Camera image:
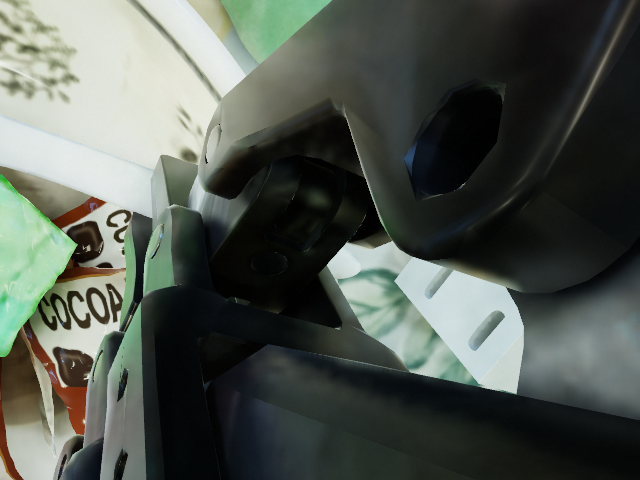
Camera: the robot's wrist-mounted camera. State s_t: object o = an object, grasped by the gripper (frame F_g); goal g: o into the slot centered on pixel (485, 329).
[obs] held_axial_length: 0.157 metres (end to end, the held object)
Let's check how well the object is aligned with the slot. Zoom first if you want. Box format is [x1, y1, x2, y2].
[280, 190, 520, 430]
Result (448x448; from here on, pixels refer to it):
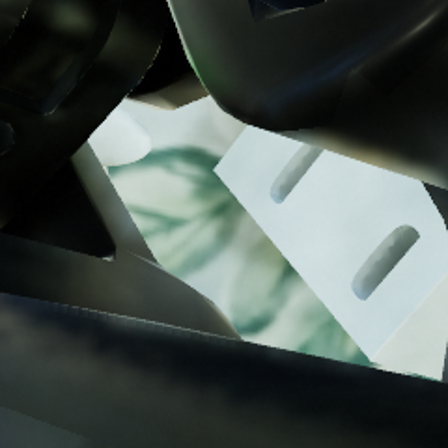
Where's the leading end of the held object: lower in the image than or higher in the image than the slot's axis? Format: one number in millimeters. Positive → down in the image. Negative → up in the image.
-3.1
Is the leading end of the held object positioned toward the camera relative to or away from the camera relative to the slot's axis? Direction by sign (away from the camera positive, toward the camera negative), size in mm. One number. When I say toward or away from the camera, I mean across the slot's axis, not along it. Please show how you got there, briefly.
Leading end at [150, 148], slot at [382, 260]
Gap along the axis ≈ 48.4 mm
Pushed straight in, it lands at [348, 227]
Its miss has a component of 43.6 px away from the camera
Scale that way ≈ 5.06 px/mm
Offset = 43.6 / 5.06 = 8.6 mm
=> 8.6
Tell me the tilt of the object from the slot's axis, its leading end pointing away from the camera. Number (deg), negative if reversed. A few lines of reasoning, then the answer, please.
Leading end at [150, 148]
10 mm back along its center line: [89, 127]
If it were straight, that would be at [99, 128]
The difference has a component of 11.2 px away from the camera
At about 4.35 px/mm, that's 11.2 / 4.35 = 2.6 mm
Its rear end leans asin(2.6 / 10) = 15° that way, so its leading end points toward the camera
=> -15
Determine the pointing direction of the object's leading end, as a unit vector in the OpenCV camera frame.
[0.88, 0.32, 0.35]
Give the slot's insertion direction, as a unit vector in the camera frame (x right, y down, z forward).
[0.75, 0.32, 0.58]
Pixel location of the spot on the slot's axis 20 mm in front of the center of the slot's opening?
[308, 232]
